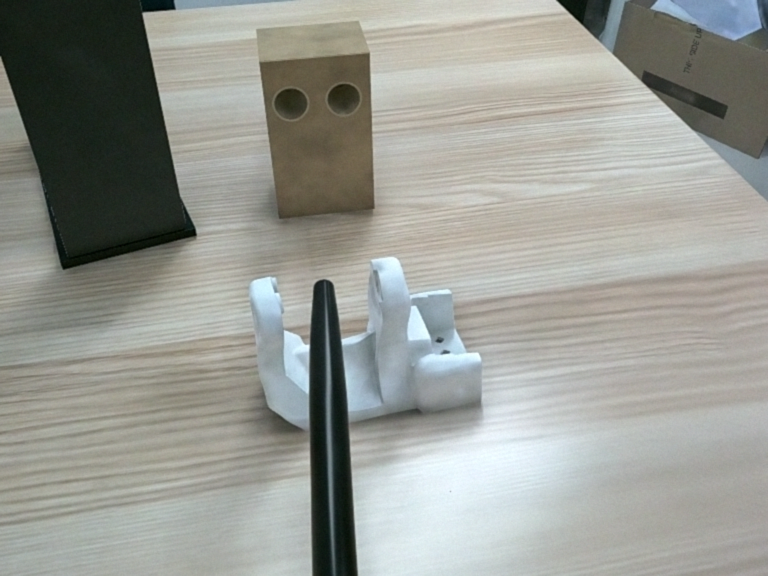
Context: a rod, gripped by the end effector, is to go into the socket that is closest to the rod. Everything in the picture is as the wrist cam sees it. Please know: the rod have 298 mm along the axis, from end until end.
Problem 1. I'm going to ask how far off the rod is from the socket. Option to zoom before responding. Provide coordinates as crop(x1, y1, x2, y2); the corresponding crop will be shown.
crop(40, 0, 400, 360)
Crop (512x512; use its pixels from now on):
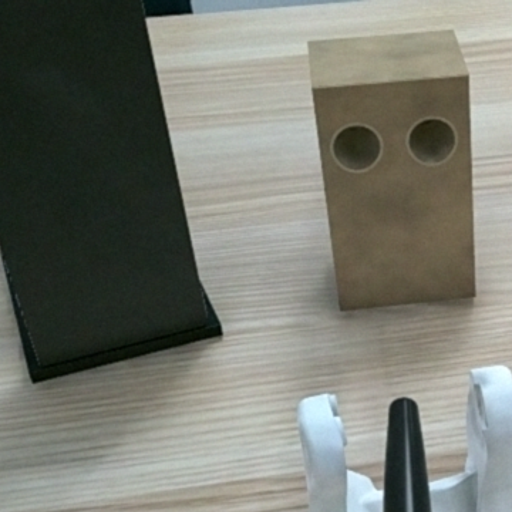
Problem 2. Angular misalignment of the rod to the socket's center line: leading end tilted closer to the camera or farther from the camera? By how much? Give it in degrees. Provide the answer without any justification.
6 degrees closer
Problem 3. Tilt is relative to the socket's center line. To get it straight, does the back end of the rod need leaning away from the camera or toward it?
Toward the camera
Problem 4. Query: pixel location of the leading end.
(403, 403)
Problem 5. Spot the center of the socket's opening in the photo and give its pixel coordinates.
(356, 148)
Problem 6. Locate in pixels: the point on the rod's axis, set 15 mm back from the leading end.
(405, 449)
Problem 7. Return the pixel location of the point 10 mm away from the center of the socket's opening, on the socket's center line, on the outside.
(358, 162)
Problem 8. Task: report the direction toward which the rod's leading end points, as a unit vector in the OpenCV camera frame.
[-0.08, -0.72, 0.69]
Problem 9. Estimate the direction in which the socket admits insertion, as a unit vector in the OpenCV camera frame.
[-0.16, -0.63, 0.76]
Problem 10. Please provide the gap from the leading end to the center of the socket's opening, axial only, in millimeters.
135.4
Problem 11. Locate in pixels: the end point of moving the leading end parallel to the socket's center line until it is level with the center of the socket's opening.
(362, 147)
